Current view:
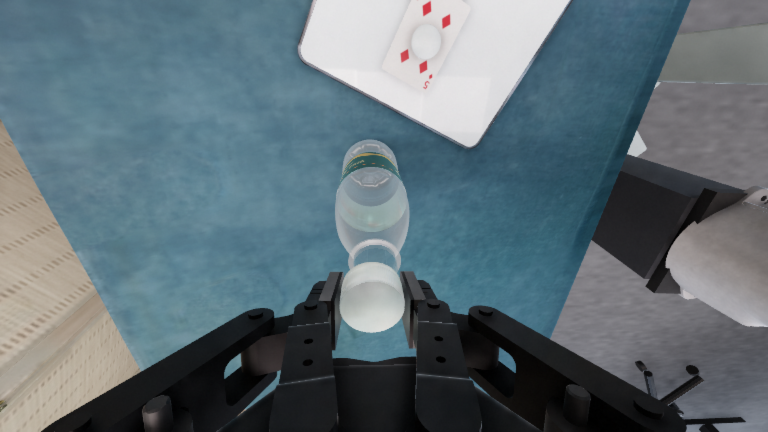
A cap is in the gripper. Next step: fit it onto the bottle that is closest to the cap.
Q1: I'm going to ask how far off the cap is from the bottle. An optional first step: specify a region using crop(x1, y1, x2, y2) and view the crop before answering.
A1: crop(320, 240, 420, 340)
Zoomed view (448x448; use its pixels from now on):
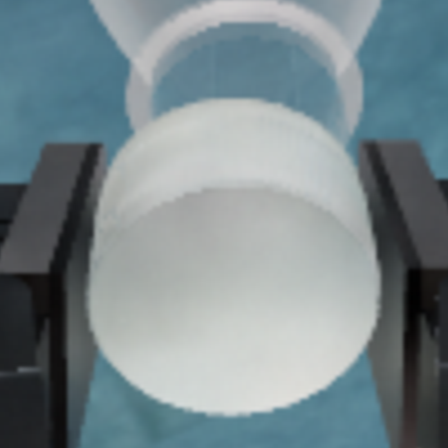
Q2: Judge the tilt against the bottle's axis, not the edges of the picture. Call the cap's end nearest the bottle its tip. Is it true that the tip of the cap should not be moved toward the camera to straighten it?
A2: No
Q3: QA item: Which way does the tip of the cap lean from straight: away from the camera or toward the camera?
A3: The tip leans 3° away from the camera.
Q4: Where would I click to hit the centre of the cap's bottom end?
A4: [231, 208]
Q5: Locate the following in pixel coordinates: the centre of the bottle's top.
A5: [249, 184]
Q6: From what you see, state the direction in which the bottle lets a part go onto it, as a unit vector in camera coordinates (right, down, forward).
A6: [-0.05, -0.45, 0.89]
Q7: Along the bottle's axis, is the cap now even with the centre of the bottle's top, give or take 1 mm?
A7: No
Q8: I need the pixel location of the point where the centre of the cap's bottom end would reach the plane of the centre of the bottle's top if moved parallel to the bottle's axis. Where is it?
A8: [231, 183]
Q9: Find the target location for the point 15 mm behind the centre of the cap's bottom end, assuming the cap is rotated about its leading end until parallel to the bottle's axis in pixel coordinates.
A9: [234, 302]
